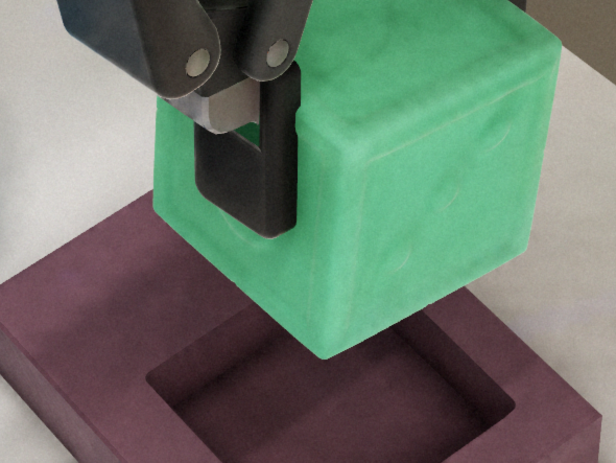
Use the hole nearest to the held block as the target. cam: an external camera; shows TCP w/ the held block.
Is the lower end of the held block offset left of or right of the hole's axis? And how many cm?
right, 0.33 cm
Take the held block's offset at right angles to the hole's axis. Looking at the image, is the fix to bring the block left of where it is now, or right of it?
The fix is to bring it left.
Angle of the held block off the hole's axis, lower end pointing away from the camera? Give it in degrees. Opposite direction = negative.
-10
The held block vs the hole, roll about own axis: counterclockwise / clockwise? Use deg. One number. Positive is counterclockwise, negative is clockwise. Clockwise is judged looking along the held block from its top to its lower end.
1
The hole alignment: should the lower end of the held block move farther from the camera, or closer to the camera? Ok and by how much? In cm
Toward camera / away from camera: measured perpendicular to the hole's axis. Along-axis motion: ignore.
closer, 0.25 cm
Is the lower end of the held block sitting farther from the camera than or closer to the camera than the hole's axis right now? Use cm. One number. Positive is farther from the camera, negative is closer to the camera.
0.25
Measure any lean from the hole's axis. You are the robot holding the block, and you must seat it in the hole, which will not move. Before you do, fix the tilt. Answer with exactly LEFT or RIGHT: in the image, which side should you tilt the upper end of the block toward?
LEFT
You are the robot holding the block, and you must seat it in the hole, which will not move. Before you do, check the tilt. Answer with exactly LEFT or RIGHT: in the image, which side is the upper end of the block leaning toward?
RIGHT
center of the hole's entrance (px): (329, 390)
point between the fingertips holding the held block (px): (359, 165)
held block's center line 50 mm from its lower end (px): (356, 30)
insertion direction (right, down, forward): [0.04, 0.62, 0.78]
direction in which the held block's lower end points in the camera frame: [-0.05, 0.75, 0.66]
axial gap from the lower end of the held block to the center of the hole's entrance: 5.12 cm
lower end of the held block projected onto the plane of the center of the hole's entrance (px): (345, 380)
